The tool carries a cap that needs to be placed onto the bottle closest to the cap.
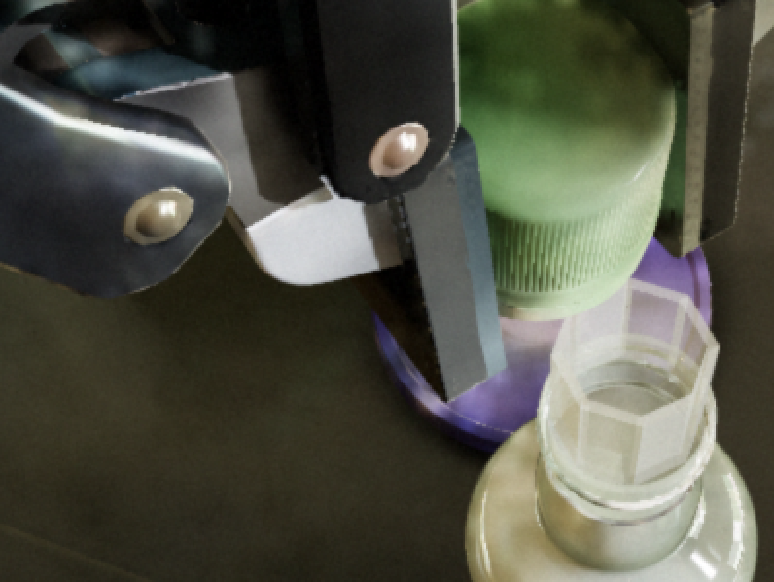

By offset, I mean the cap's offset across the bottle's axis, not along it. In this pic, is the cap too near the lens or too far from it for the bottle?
Too far
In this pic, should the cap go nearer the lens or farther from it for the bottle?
Nearer
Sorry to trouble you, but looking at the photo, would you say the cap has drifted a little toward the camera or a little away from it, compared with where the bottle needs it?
away
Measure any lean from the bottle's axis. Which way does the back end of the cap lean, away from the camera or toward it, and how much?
Toward the camera, 3.7 degrees.
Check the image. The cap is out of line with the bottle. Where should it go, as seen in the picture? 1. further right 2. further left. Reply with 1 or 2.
1
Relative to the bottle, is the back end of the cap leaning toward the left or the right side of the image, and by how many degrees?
Toward the right side, 2.3 degrees
